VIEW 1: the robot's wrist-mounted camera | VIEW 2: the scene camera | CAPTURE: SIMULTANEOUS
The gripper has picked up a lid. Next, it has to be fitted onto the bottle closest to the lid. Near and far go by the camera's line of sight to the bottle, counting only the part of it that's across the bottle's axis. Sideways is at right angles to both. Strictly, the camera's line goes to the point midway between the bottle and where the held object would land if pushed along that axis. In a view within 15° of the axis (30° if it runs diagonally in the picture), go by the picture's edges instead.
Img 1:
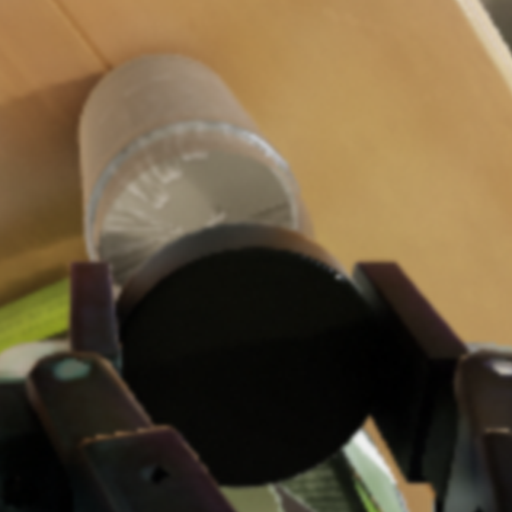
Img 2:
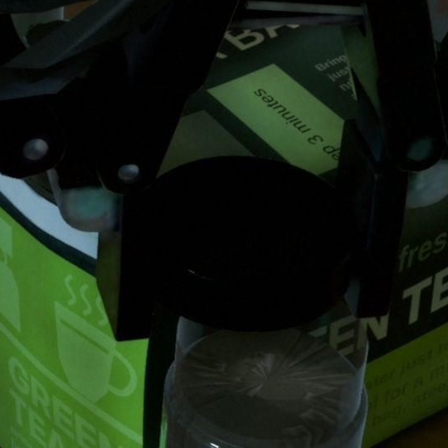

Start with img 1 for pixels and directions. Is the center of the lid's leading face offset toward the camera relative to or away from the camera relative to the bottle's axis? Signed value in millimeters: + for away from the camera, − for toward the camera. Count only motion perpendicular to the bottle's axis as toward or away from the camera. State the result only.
12.7

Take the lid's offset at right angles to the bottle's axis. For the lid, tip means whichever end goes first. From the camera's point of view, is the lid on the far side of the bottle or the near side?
The far side

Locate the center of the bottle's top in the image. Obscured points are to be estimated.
x=196, y=233

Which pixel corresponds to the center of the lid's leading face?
x=234, y=342

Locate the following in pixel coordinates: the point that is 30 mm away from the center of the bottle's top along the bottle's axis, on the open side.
x=221, y=299

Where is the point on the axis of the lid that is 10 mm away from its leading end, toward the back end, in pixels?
x=245, y=370

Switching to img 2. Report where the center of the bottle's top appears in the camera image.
x=267, y=380

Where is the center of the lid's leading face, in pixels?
x=242, y=263

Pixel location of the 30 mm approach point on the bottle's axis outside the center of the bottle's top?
x=281, y=266

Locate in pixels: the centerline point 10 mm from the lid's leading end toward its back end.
x=246, y=225

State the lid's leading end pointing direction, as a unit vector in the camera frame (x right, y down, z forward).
[-0.10, 0.81, 0.58]

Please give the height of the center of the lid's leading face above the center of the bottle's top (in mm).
22.1 mm

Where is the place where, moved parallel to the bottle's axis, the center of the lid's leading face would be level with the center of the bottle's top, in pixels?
x=234, y=345

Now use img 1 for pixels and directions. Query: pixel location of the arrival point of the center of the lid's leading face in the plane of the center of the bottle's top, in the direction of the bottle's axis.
x=215, y=290
